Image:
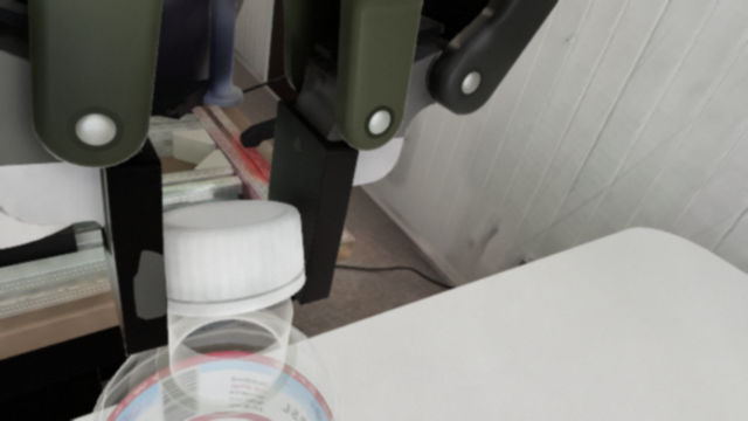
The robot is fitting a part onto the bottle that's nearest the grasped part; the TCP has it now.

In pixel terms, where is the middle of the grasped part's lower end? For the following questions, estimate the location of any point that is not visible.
(232, 284)
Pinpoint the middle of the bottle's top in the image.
(230, 350)
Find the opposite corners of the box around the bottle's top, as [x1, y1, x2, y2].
[155, 301, 297, 413]
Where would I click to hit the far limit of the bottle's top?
(232, 300)
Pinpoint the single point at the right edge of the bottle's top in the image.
(297, 348)
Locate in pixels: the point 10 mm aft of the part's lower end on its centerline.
(227, 235)
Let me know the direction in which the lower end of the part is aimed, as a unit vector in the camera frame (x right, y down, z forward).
[0.03, 0.97, 0.23]
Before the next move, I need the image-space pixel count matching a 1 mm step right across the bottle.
4.7
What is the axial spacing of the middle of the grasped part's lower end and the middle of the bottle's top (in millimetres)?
20.7 mm
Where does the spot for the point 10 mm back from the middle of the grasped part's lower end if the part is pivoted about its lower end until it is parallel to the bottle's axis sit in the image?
(234, 244)
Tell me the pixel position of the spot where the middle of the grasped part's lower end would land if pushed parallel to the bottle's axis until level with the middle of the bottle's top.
(228, 352)
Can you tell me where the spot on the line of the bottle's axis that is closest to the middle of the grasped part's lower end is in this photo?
(234, 282)
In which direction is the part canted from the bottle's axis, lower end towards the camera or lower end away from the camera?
Towards
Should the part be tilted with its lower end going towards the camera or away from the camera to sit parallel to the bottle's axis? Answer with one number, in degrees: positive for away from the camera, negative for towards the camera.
23
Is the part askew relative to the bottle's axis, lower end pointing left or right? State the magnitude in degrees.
Right, 9 deg
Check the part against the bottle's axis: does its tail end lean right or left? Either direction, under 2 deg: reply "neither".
Left
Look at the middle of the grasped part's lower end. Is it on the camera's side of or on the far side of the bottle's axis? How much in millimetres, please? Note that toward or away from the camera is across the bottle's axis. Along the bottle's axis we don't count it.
Camera's side, 0.5 mm
